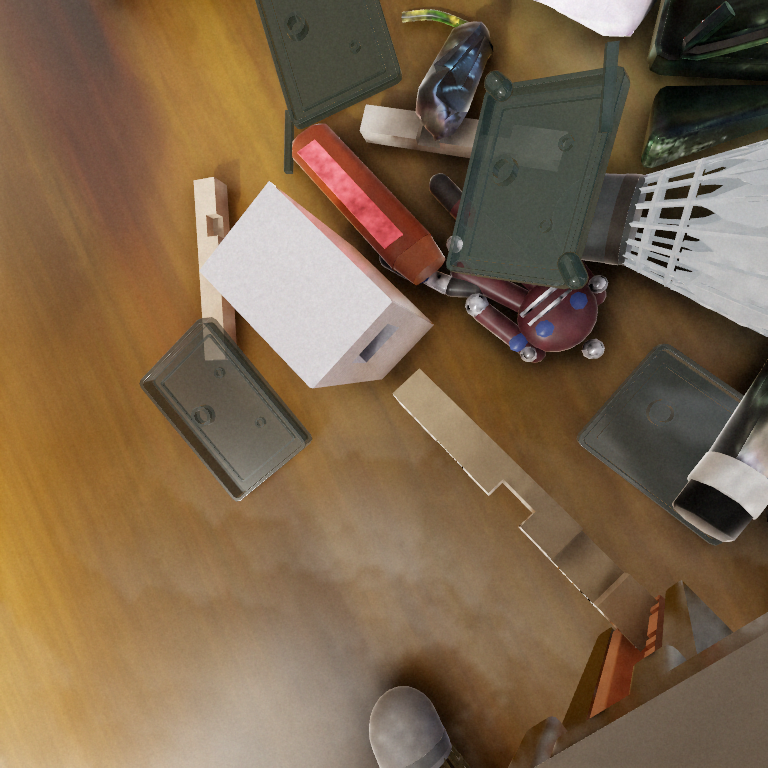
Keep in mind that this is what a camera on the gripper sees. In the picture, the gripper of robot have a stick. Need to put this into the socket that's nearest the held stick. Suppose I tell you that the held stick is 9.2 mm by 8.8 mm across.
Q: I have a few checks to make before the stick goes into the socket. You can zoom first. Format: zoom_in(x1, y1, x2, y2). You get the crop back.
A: zoom_in(290, 270, 520, 500)
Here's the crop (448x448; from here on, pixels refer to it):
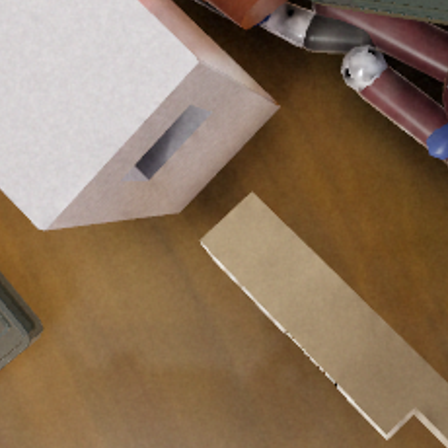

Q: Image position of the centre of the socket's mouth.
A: (168, 144)

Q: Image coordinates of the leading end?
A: (231, 226)

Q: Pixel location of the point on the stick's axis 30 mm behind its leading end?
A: (398, 394)

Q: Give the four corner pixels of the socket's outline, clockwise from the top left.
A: (190, 104), (212, 112), (149, 180), (120, 180)

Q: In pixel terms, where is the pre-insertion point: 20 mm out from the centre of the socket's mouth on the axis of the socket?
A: (269, 245)

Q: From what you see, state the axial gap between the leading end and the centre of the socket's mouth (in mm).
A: 15.1 mm

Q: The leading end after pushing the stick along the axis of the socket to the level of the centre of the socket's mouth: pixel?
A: (152, 146)

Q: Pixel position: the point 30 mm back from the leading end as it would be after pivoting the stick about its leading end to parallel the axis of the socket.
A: (397, 393)

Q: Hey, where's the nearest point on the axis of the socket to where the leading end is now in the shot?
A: (243, 220)

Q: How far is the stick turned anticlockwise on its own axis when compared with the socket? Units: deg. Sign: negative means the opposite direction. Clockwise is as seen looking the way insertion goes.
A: -14.6

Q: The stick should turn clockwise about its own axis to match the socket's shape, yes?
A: no

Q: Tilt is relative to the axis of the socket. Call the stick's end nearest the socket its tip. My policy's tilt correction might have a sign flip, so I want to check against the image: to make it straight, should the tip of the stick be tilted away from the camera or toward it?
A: The tip should be tilted toward the camera.

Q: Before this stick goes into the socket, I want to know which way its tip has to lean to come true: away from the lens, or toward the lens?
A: Toward the lens

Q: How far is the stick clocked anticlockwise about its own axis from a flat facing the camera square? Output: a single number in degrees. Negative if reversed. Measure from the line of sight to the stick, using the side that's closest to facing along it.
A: -4.6

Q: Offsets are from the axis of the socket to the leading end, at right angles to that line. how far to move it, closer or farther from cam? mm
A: farther, 6.1 mm

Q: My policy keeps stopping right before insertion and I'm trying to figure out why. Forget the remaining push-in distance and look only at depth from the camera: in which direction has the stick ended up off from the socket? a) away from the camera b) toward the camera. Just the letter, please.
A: b
